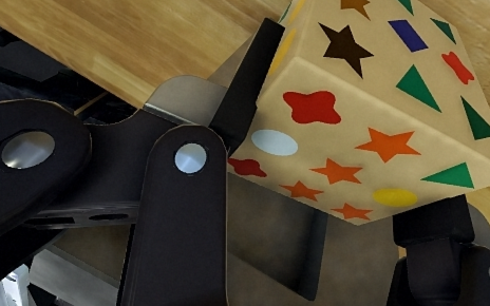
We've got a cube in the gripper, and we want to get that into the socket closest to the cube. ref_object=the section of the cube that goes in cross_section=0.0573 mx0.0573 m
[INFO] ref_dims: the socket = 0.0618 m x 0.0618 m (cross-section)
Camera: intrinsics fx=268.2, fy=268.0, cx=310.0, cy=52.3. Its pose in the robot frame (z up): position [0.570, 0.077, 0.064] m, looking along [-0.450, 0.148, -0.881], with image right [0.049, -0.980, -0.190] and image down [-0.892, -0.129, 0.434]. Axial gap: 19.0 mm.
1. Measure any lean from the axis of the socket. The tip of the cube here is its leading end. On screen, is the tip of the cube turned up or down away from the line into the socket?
up

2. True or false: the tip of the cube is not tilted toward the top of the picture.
False

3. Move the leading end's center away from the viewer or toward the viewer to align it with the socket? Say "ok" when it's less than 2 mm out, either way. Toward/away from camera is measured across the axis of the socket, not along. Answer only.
Toward

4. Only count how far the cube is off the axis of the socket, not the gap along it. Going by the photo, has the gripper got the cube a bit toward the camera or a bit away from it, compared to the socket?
A bit away from the camera, 11.6 mm.

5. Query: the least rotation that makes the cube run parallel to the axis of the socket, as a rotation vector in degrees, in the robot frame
[6, 10, -1]

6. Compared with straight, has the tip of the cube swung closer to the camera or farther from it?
farther

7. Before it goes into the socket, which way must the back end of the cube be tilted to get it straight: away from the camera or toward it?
The back end must be tilted 11.7° away from the camera.

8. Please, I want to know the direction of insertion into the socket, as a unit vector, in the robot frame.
[-0.84, 0.54, 0.00]

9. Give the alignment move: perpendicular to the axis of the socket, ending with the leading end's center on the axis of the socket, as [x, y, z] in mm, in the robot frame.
[0.7, 1.2, 11.9]

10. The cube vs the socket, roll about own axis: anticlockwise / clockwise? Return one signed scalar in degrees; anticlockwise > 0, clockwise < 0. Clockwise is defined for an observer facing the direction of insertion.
+9.3

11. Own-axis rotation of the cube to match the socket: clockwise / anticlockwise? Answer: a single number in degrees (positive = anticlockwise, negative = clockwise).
-9.3

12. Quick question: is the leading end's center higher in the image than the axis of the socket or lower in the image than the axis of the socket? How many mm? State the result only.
Higher, 2.7 mm

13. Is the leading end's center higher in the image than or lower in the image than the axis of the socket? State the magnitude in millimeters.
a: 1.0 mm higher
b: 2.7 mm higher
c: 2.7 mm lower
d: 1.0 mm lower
b

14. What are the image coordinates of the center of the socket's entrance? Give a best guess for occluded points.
(267, 169)

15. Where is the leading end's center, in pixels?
(303, 124)

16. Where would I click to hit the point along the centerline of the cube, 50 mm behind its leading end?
(388, 51)

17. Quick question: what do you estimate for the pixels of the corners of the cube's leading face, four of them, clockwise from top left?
(262, 46), (361, 100), (357, 227), (206, 165)

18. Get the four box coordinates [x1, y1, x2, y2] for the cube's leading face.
[206, 46, 361, 227]

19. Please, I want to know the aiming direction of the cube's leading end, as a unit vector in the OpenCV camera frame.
[-0.50, 0.59, 0.63]

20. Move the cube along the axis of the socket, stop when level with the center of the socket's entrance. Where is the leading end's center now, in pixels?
(279, 149)
